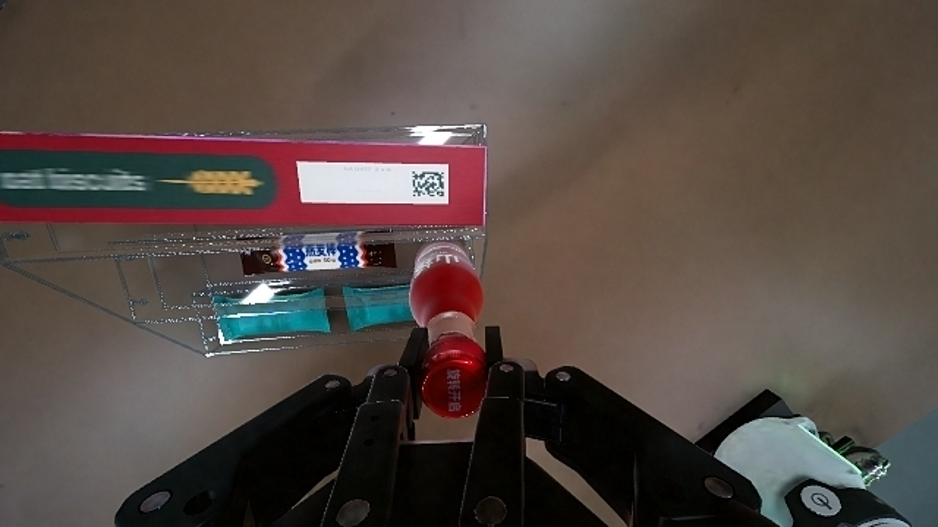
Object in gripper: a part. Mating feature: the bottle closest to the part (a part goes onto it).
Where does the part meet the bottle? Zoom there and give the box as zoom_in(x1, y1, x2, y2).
zoom_in(380, 290, 530, 440)
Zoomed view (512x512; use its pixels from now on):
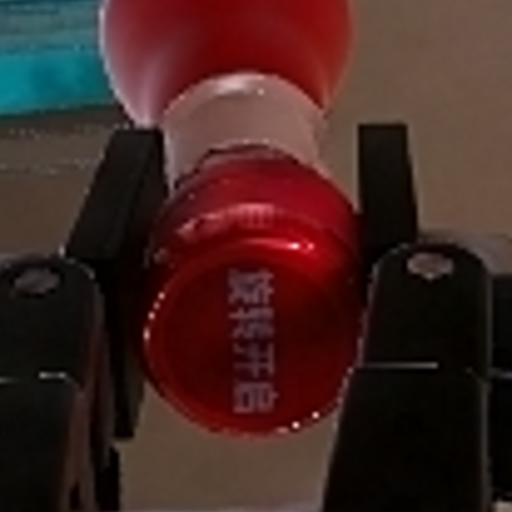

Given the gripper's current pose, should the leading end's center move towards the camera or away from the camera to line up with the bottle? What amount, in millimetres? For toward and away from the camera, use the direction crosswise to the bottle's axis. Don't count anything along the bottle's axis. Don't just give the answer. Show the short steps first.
Leading end at (259, 255), bottle at (248, 214)
Gap along the axis ≈ 17.8 mm
Pushed straight on, it lands at (251, 188)
Its miss has a component of 25.5 px towards the camera
Scale that way ≈ 6.28 px/mm
Offset = 25.5 / 6.28 = 4.1 mm
=> 4.1 mm away

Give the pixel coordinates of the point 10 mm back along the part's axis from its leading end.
(256, 297)
